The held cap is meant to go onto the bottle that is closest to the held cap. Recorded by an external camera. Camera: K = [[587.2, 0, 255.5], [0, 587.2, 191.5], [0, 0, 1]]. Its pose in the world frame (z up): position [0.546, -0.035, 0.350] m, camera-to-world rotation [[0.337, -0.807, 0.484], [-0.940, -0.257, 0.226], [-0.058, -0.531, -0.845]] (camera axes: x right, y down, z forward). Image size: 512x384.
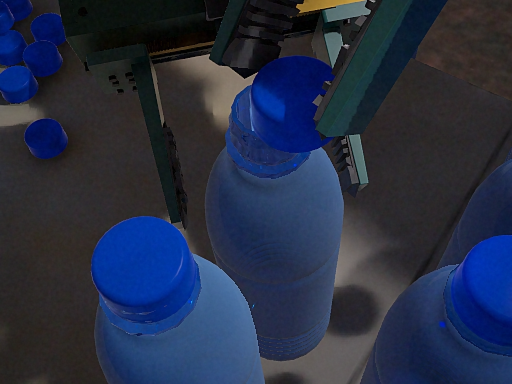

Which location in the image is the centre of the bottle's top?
(267, 108)
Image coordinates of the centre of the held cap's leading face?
(296, 116)
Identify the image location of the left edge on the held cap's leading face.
(251, 117)
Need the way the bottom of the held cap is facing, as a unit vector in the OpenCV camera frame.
[0.06, 0.53, 0.84]
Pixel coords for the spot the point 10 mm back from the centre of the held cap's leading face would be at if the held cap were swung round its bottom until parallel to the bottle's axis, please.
(296, 95)
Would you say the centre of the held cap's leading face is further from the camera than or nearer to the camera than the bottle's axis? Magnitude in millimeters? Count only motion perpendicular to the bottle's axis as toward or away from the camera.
nearer, 5.3 mm
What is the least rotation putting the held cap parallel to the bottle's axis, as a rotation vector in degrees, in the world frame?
[0, 0, 0]
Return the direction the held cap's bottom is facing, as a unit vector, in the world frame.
[0.00, 0.00, -1.00]
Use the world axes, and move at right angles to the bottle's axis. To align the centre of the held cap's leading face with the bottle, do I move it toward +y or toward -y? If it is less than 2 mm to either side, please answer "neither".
+y
